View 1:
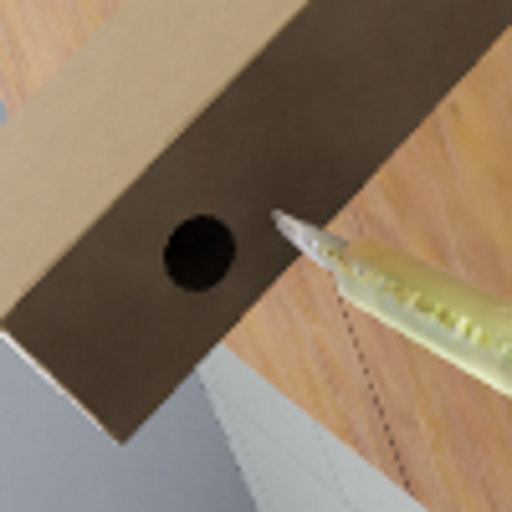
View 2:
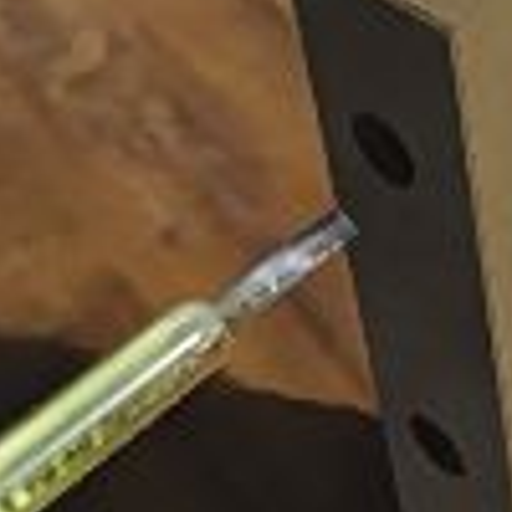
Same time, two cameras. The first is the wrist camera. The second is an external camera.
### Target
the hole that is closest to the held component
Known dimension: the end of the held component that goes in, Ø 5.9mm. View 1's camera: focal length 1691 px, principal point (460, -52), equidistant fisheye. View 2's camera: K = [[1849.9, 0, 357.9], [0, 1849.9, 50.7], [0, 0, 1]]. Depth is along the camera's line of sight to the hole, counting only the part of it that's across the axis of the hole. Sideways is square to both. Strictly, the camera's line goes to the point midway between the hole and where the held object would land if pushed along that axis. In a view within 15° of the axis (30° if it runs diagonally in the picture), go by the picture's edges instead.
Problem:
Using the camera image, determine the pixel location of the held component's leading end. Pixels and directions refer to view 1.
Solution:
(279, 223)
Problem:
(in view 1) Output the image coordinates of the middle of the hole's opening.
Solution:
(199, 253)
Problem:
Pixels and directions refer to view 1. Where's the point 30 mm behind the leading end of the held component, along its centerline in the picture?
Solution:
(462, 321)
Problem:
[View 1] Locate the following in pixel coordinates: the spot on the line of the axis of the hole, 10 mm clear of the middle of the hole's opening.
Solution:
(250, 283)
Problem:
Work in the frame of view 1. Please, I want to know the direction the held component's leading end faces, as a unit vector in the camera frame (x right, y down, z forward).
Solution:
[-0.55, -0.11, 0.83]
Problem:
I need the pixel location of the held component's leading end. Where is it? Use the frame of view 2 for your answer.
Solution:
(347, 219)
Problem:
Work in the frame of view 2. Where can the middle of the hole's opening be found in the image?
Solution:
(382, 149)
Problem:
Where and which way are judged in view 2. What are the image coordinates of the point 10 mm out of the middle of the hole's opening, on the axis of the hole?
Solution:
(287, 223)
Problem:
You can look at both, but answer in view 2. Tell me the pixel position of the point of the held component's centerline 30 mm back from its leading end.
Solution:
(47, 450)
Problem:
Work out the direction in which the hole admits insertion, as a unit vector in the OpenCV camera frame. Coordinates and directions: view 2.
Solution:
[0.72, -0.53, 0.44]
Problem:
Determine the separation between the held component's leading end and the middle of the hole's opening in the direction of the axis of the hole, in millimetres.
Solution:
3 mm
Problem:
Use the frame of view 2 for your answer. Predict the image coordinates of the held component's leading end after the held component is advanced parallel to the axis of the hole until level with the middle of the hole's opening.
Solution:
(376, 196)
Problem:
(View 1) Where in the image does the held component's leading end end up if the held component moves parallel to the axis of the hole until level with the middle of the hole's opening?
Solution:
(263, 215)
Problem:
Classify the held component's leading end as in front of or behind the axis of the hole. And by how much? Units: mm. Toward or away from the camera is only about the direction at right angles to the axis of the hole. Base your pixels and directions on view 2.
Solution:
behind, 7 mm
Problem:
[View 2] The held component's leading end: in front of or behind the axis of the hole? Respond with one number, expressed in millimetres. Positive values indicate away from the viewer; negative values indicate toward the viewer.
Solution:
7
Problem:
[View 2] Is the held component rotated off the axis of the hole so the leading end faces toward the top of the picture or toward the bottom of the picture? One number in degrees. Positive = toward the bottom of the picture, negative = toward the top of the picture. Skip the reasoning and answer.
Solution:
1
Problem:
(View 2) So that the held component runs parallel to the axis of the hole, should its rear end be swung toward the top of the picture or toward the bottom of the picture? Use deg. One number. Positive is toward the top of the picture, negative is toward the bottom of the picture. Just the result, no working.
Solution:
-1
